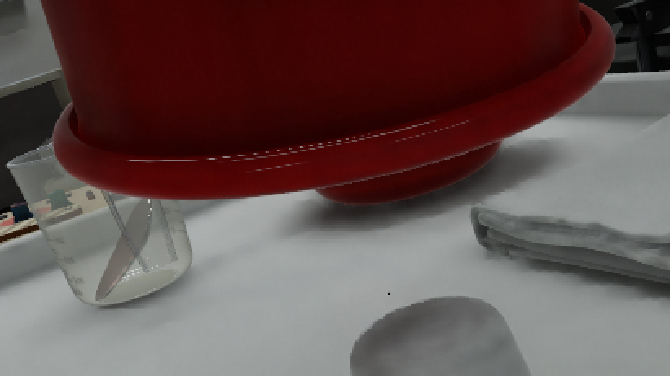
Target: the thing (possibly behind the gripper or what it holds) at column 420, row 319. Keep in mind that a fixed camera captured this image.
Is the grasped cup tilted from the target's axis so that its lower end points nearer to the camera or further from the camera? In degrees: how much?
Further, 9°

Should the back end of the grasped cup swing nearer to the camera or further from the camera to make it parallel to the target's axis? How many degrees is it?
Further, 9°

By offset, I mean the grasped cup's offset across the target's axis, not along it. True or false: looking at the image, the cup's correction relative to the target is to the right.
True

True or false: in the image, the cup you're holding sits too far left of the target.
True

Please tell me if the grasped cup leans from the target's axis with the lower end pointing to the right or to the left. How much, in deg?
Left, 5°

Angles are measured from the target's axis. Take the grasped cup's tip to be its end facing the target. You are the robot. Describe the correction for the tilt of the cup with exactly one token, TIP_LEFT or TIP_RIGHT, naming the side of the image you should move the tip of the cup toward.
TIP_RIGHT

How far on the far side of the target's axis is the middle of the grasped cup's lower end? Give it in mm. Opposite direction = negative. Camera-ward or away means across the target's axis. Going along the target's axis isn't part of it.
7

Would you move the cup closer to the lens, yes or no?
Yes

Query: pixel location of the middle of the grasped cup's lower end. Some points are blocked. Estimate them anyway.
(332, 94)

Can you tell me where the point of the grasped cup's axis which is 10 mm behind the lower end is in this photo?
(321, 34)

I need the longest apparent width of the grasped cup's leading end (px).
559 px

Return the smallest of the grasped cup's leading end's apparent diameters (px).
157 px

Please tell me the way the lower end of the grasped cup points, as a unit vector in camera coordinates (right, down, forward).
[0.17, 0.87, 0.46]

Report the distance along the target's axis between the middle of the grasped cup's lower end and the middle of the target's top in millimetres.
40 mm

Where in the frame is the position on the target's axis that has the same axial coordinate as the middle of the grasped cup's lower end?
(356, 92)

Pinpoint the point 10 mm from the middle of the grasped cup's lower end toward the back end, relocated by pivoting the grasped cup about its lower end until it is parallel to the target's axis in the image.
(315, 34)

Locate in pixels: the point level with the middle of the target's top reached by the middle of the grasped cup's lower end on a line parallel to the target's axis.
(396, 312)
